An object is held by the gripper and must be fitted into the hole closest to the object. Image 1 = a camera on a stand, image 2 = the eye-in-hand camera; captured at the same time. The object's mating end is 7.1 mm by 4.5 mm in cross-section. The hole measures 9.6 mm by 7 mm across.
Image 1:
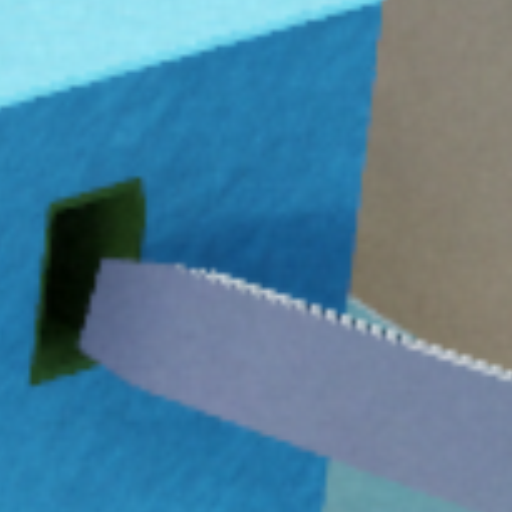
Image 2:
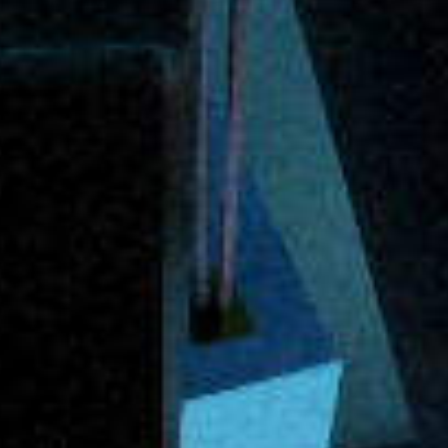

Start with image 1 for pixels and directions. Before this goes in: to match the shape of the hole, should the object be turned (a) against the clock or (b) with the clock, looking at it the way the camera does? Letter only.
a
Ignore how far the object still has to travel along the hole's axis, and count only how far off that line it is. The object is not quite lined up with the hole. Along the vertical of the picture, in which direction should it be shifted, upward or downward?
Upward
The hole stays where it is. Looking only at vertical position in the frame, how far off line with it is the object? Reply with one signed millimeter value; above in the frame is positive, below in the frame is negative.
-0.8 mm
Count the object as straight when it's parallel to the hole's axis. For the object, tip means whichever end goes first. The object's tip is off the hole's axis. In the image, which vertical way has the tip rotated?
Down
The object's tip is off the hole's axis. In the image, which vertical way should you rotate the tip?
Up
